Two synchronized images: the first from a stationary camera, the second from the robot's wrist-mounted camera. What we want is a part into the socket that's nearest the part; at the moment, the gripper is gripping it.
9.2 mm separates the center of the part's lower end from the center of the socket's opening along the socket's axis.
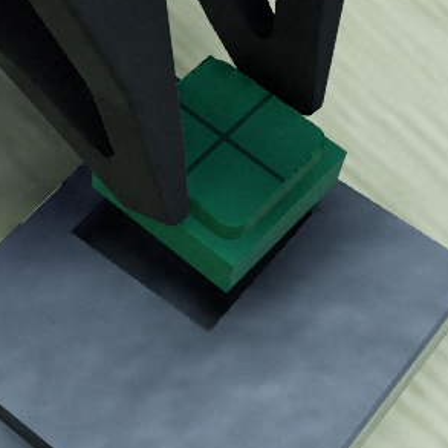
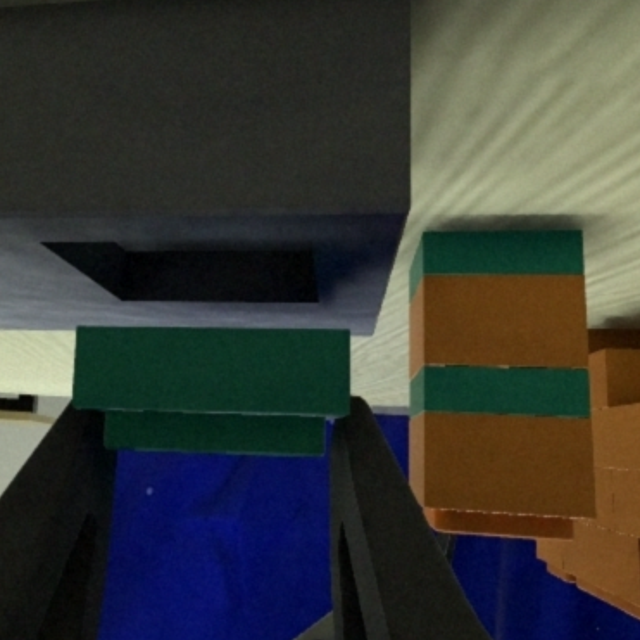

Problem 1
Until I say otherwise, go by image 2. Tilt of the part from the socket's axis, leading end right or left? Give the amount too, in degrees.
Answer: left, 1°
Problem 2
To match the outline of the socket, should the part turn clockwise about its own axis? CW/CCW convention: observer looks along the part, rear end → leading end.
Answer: no
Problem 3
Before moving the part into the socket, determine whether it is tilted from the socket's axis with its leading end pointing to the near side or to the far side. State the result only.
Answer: near side
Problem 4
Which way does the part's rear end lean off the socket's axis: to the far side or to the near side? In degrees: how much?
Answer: far side, 2°
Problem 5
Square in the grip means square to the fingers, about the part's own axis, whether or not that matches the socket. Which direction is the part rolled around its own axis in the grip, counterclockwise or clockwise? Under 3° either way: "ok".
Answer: counterclockwise
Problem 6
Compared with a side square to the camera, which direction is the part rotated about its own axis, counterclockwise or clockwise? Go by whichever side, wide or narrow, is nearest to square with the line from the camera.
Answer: counterclockwise
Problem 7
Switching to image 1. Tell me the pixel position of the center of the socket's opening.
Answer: (192, 222)
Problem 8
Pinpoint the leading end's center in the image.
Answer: (215, 184)
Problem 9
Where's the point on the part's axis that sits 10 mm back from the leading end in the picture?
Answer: (221, 151)
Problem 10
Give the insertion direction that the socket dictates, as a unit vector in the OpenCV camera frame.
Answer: [0.00, 0.51, 0.86]
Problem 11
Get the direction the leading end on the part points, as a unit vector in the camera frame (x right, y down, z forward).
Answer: [-0.03, 0.50, 0.86]
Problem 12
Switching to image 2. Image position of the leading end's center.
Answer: (225, 344)
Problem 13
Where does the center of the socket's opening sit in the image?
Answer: (197, 276)
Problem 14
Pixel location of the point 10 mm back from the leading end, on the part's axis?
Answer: (223, 418)
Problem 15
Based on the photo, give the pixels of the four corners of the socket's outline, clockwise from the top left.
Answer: (38, 241), (311, 240), (319, 303), (121, 301)
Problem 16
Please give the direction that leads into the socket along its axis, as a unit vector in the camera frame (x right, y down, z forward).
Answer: [0.05, -0.98, 0.18]
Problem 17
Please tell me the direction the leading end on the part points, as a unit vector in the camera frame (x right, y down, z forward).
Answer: [0.03, -0.99, 0.15]
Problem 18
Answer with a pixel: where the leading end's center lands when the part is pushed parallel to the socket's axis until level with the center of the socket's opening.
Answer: (228, 279)
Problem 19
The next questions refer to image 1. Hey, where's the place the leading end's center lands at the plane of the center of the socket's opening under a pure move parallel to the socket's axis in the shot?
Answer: (211, 211)
